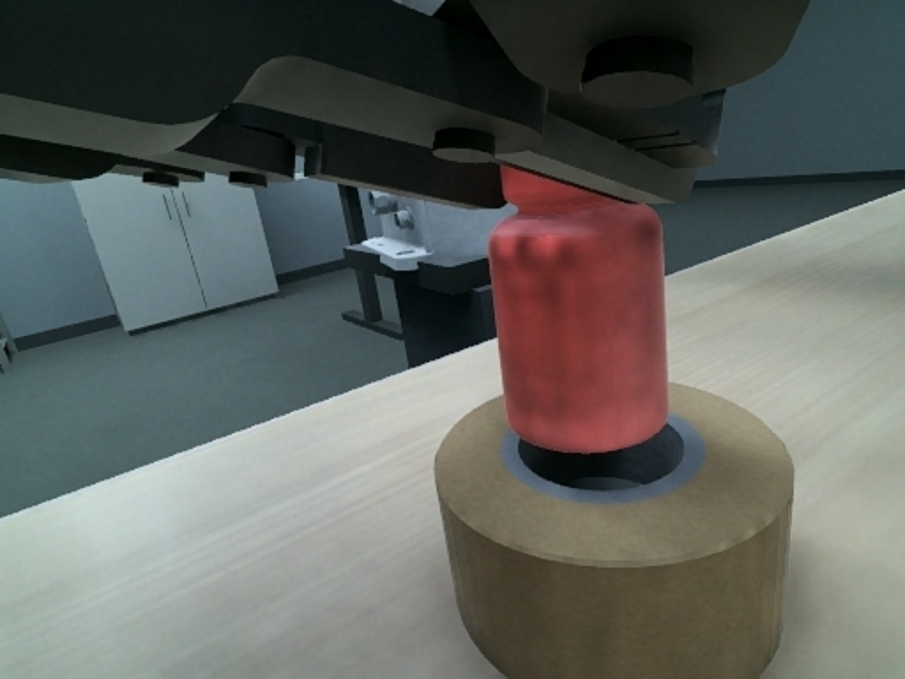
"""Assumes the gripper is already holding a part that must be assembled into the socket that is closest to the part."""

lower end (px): [584, 413]
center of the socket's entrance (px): [597, 442]
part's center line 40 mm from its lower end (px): [568, 191]
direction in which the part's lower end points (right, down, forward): [0.14, 0.94, 0.31]
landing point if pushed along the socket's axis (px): [587, 450]
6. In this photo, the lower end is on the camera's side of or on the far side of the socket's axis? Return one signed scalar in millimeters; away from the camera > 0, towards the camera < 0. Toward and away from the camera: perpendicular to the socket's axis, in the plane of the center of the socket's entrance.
-3
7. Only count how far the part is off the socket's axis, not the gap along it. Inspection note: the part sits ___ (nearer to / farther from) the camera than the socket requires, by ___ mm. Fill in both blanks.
Nearer to, 3 mm
